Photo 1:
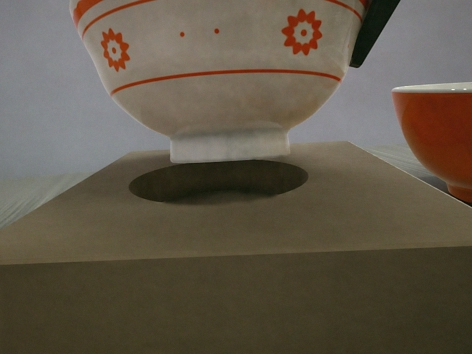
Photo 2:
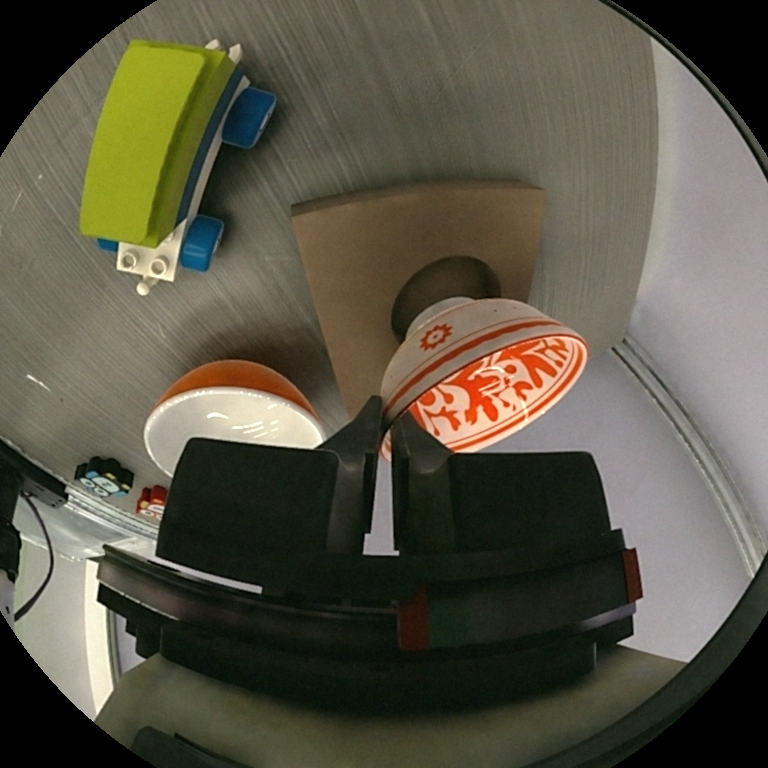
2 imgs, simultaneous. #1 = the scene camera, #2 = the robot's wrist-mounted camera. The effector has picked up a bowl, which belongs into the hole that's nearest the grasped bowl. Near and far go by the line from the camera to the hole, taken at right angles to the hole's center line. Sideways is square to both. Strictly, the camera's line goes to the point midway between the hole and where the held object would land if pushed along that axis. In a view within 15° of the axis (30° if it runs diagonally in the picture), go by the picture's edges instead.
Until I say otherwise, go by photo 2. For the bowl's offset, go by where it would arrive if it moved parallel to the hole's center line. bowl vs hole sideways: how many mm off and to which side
8.2 mm, left

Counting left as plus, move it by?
-8.2 mm

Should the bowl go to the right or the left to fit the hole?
It should go to the right.

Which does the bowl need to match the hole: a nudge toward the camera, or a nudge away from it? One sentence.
It needs a nudge toward the camera.

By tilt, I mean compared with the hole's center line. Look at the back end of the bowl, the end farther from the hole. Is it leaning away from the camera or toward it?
Away

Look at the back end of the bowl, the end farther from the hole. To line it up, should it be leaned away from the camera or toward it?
Toward it
